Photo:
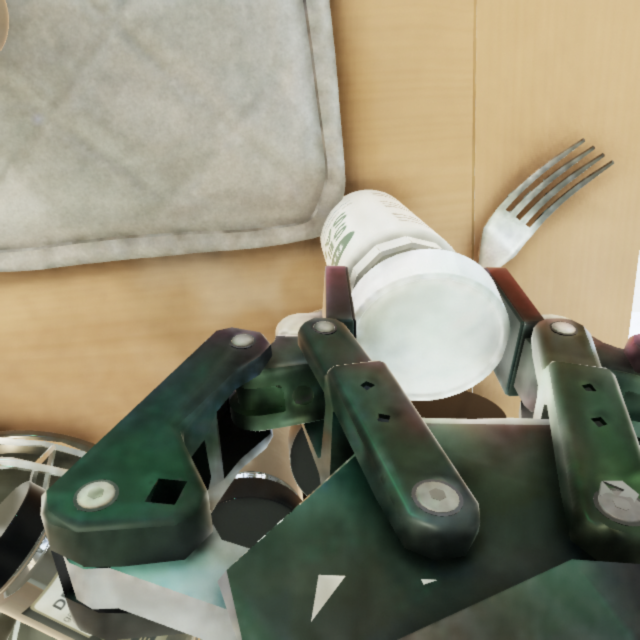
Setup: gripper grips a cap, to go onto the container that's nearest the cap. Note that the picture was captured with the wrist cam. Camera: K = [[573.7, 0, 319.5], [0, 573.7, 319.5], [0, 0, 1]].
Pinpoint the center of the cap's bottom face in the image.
[421, 315]
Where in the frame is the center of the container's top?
[410, 302]
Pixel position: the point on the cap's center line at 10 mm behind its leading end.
[427, 337]
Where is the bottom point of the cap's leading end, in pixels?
[414, 374]
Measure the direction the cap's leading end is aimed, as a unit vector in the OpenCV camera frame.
[0.01, -0.58, 0.81]
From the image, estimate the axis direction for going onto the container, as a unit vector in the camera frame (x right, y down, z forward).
[-0.08, -0.36, 0.93]
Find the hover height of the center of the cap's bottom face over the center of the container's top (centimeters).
1.3
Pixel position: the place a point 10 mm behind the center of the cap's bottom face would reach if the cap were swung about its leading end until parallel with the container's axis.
[431, 329]
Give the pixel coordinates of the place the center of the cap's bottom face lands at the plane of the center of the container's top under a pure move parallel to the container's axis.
[410, 299]
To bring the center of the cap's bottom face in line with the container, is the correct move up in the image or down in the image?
Down
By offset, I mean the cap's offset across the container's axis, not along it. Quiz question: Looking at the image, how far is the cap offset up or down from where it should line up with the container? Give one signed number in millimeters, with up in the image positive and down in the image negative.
+1 mm
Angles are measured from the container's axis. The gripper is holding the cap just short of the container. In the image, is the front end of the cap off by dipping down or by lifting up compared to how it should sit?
up
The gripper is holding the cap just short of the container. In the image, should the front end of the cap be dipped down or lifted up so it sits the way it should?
down
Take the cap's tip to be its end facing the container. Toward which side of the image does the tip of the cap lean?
Right
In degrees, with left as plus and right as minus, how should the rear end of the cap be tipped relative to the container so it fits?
-5°
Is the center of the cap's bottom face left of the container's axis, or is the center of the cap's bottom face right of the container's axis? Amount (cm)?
0.0 cm
